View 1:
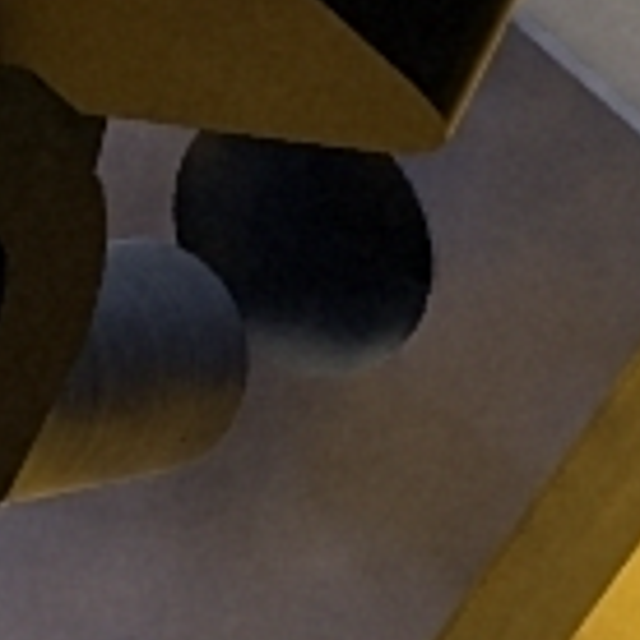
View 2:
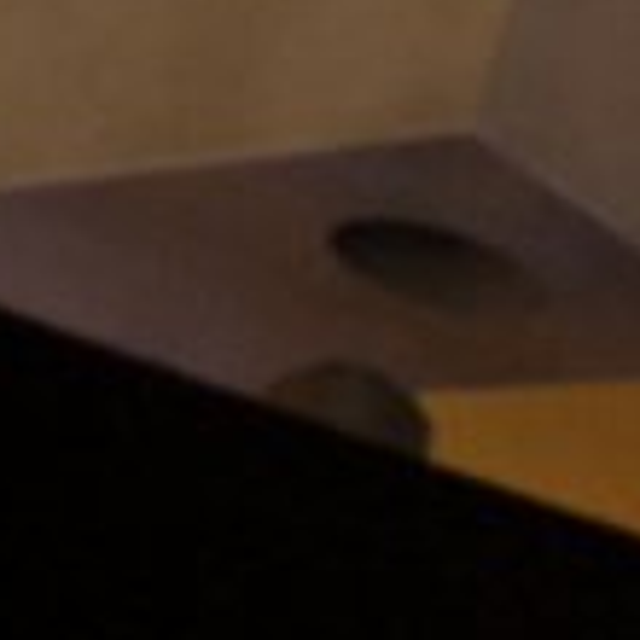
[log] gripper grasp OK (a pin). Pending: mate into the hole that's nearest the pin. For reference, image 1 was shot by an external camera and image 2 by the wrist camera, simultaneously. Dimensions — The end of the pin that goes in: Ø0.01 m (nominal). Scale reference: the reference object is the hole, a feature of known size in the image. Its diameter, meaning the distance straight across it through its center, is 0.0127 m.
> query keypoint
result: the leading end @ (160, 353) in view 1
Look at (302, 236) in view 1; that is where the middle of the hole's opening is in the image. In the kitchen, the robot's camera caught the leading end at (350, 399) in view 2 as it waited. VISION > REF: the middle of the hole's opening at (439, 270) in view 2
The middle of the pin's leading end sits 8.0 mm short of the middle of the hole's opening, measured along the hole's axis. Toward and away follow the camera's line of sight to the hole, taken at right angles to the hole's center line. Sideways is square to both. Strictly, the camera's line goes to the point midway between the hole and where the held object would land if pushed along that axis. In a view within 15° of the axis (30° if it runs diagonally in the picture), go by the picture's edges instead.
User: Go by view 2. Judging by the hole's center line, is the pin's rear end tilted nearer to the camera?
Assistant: yes
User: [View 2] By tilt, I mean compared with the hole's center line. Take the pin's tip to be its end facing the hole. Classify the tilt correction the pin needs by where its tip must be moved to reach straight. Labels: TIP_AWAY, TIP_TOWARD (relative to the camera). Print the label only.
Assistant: TIP_TOWARD
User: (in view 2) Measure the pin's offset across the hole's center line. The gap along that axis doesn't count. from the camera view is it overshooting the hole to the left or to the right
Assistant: to the left
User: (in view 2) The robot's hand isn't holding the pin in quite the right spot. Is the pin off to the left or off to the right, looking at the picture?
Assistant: It's off to the left.
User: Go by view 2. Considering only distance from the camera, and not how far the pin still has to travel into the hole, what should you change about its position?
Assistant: Move it closer to the camera
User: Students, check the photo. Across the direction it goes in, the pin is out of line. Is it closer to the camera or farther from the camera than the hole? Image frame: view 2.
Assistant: Farther
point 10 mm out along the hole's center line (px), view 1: (181, 315)
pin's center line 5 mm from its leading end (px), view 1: (103, 363)
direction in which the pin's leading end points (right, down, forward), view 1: [0.46, -0.09, 0.88]
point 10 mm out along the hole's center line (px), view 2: (389, 433)
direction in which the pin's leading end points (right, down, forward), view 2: [0.22, -0.77, 0.60]
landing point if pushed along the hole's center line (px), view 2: (390, 271)
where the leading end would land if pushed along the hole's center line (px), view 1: (256, 290)
